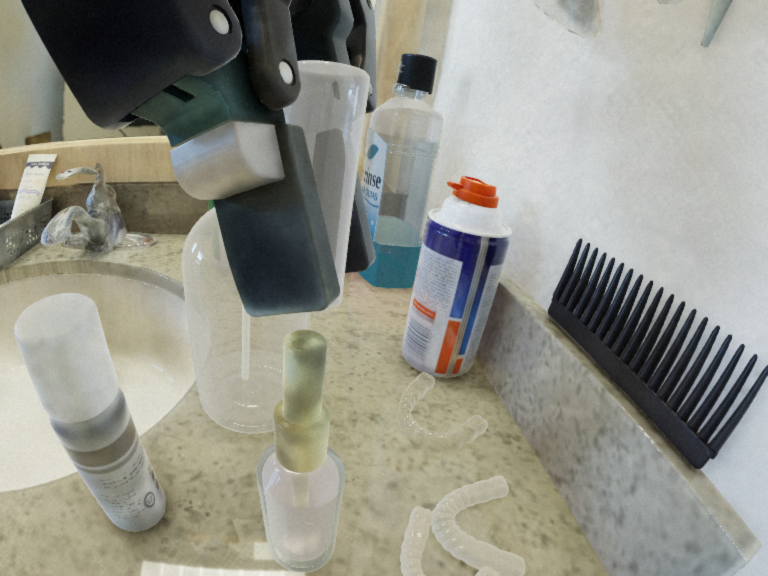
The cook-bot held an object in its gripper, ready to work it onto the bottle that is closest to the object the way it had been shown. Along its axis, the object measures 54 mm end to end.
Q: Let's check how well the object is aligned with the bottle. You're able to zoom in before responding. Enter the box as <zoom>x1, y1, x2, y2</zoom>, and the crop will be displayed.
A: <zoom>150, 70, 480, 400</zoom>
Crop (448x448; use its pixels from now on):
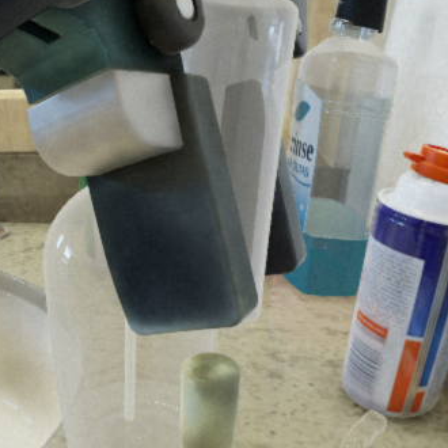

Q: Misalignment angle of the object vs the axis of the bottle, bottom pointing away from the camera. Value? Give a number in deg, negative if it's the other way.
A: -3.7

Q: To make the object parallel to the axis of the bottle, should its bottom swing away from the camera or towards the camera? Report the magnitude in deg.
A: Away, 3.7°

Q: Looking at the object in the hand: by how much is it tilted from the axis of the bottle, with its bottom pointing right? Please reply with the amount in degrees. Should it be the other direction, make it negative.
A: 0.0

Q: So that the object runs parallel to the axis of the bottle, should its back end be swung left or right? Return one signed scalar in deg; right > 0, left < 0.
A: 0.0
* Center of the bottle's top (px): [211, 366]
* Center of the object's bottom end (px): [204, 305]
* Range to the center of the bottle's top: 10.1 cm
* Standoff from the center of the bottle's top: 13.3 mm
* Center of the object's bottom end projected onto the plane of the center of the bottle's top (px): [201, 365]
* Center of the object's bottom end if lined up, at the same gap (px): [214, 306]
